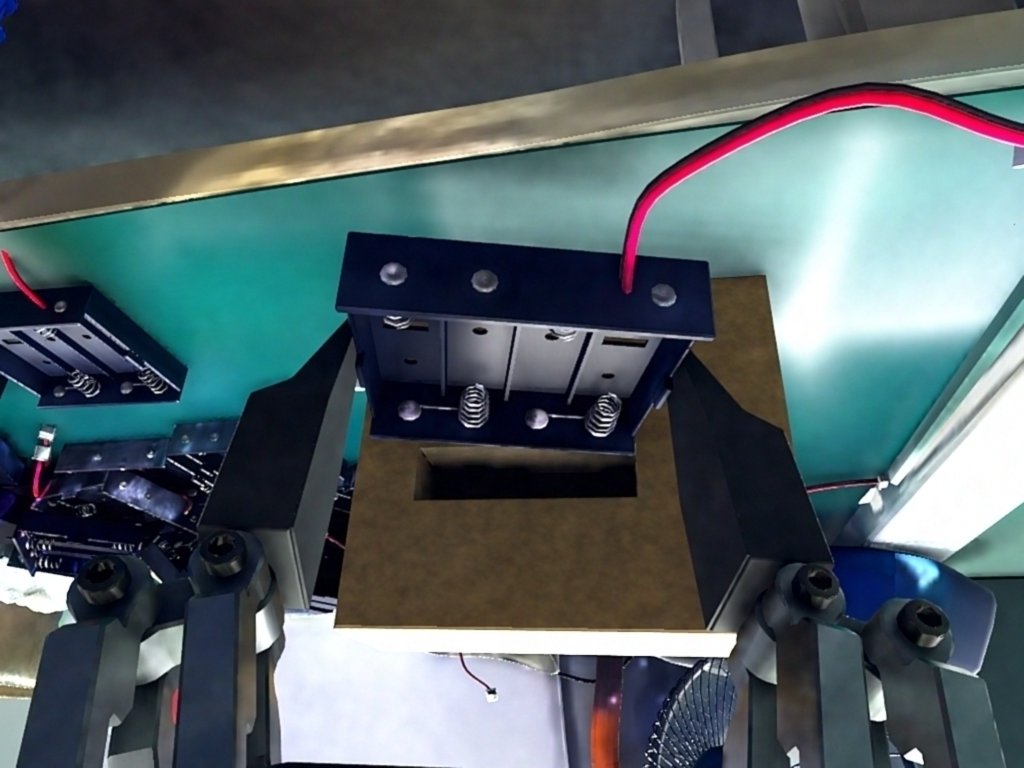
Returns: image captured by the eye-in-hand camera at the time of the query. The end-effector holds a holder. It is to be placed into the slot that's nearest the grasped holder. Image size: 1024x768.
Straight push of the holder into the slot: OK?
No. Swing the holder's rear end 12° to the left and 7° away from the viewer, pivoting on its leading end. Then slide it straight in.
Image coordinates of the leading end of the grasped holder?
(504, 418)
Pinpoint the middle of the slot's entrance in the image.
(523, 471)
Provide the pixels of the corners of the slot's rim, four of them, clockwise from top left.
(418, 447), (635, 441), (638, 497), (413, 500)
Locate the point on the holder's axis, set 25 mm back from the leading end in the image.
(513, 372)
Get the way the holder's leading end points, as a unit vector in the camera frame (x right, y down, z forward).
[-0.08, 0.43, 0.90]
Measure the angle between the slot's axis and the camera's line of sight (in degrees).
22
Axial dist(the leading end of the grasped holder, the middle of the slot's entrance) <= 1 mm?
no
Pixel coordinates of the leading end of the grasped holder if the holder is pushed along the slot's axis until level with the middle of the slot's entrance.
(524, 469)
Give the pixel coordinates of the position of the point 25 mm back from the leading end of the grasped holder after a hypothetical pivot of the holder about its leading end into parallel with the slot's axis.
(484, 368)
